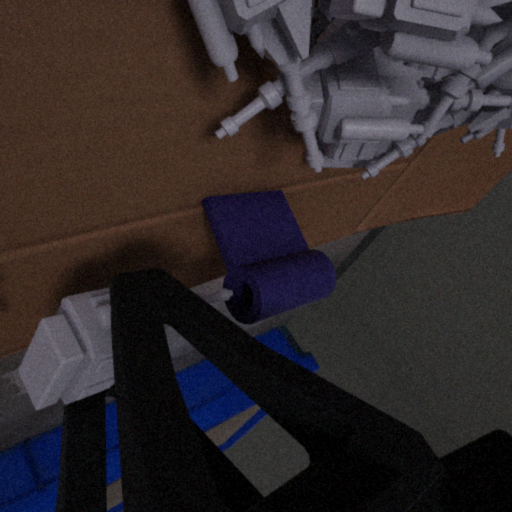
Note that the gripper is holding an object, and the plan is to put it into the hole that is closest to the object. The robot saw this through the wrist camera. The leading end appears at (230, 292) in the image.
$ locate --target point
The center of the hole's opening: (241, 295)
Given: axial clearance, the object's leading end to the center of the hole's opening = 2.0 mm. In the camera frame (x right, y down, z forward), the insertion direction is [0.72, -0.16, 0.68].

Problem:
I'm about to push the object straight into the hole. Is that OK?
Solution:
No. Tilt the object's back end 5.2° further from the camera, pivoting on its leading end. Move the object 2 mm toward the bottom of the picture and 3 mm nearer to the camera. Then guide it straight in.
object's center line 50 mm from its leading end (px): (96, 331)
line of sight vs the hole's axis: 50.4°
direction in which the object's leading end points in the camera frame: [0.66, -0.14, 0.74]
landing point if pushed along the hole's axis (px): (235, 291)
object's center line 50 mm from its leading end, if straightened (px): (88, 332)
